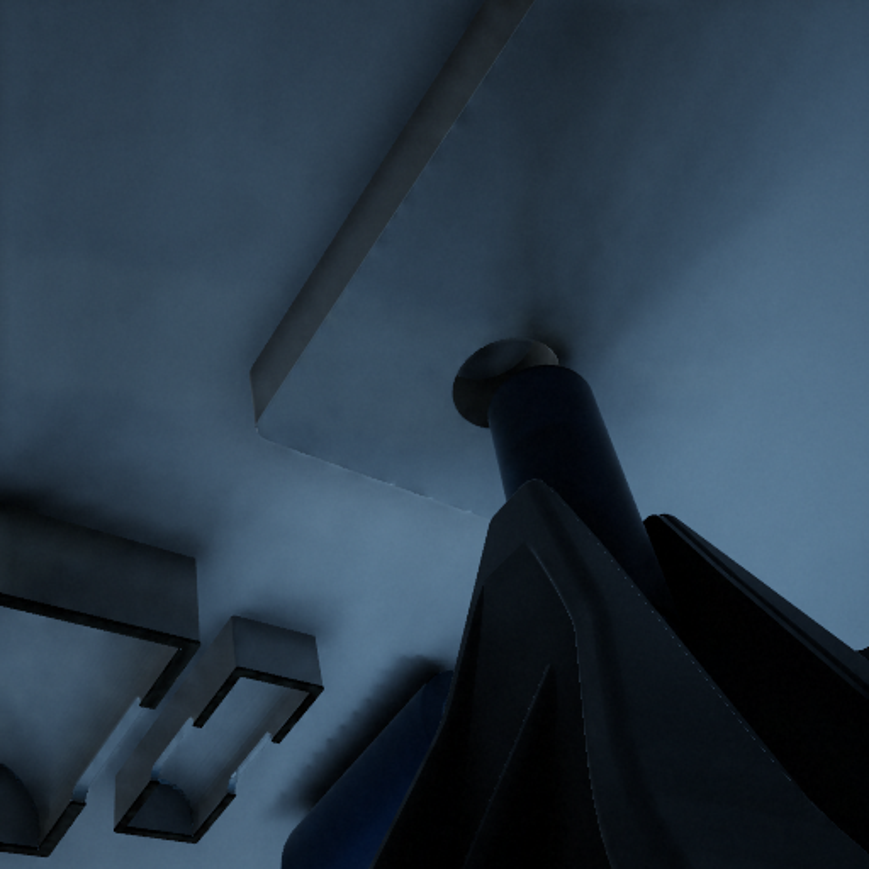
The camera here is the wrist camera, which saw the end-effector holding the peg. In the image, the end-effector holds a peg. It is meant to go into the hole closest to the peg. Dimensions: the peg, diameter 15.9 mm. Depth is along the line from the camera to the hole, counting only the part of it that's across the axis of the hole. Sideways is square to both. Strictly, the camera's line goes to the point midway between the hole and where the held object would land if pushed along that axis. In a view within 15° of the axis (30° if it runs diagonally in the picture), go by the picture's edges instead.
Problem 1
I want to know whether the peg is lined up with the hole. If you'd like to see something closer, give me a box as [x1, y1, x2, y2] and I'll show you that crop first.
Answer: [370, 280, 700, 610]
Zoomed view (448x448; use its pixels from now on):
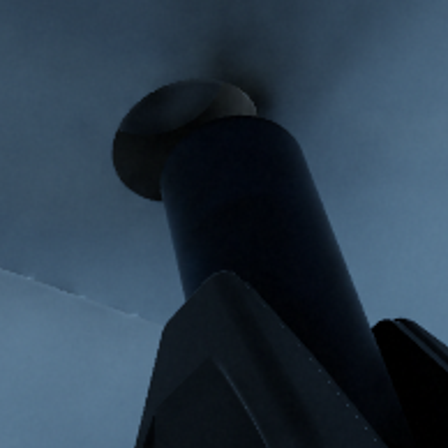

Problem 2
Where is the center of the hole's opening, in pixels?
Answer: x=186, y=142

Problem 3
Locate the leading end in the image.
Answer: x=232, y=175

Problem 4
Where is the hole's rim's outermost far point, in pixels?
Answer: x=210, y=193

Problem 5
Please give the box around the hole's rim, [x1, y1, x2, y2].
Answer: [113, 79, 259, 202]

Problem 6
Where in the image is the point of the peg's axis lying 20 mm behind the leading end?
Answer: x=266, y=288

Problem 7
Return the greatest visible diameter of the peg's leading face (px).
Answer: 147 px

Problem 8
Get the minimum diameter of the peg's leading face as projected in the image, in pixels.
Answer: 120 px

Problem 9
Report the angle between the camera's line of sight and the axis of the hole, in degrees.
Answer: 40°

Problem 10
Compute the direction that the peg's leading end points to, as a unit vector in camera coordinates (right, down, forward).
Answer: [-0.08, -0.56, 0.82]

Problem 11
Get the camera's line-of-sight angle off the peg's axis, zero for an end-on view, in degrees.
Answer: 35°

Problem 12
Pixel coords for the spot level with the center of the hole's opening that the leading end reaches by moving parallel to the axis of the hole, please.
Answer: x=211, y=132

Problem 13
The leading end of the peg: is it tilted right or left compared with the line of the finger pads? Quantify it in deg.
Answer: 0°

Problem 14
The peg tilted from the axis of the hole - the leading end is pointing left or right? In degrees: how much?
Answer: Right, 5°

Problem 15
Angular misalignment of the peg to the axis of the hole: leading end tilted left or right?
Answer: Right

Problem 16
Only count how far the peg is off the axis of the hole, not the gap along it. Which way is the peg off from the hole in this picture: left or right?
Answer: right

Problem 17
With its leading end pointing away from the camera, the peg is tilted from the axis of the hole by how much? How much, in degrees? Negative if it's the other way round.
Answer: 8

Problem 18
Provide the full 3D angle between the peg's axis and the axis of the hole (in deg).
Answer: 9°
